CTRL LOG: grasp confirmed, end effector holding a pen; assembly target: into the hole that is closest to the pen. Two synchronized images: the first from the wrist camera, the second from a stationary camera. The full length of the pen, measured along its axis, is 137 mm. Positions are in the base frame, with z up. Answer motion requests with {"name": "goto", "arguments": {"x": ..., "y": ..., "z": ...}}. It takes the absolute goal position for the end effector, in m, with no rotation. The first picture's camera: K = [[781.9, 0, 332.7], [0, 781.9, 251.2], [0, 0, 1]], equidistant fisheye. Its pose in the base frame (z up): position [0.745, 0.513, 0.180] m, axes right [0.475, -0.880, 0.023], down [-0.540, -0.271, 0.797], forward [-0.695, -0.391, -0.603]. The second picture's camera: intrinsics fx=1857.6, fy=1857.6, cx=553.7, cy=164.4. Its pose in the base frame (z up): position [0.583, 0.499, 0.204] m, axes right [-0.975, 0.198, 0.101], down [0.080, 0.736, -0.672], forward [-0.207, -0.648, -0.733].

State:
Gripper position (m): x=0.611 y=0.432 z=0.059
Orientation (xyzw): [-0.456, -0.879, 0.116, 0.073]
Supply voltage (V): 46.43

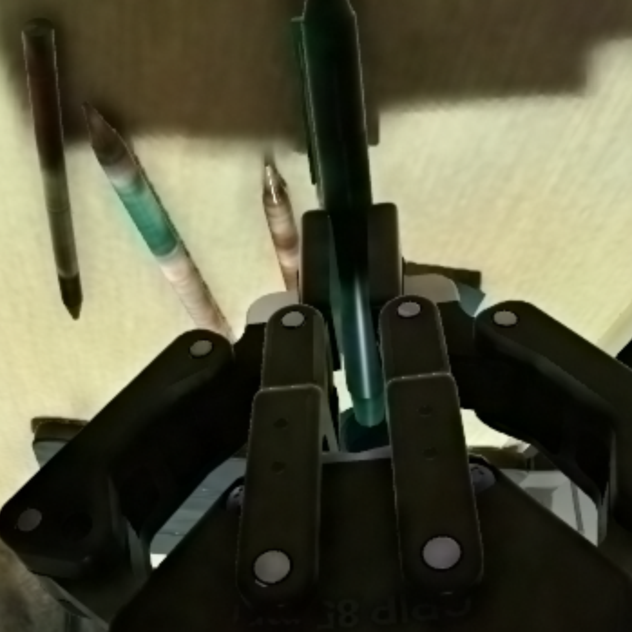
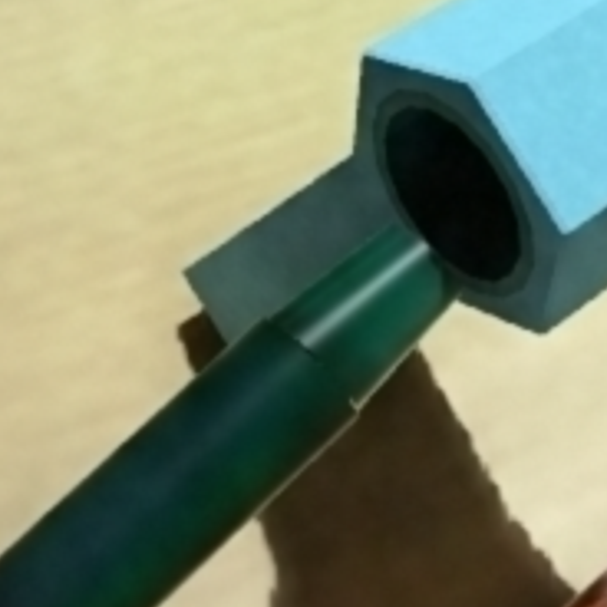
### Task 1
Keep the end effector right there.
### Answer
{"name": "goto", "arguments": {"x": 0.611, "y": 0.432, "z": 0.059}}
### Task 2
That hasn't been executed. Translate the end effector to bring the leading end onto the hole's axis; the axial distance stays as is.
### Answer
{"name": "goto", "arguments": {"x": 0.611, "y": 0.432, "z": 0.065}}
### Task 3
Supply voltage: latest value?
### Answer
46.43 V
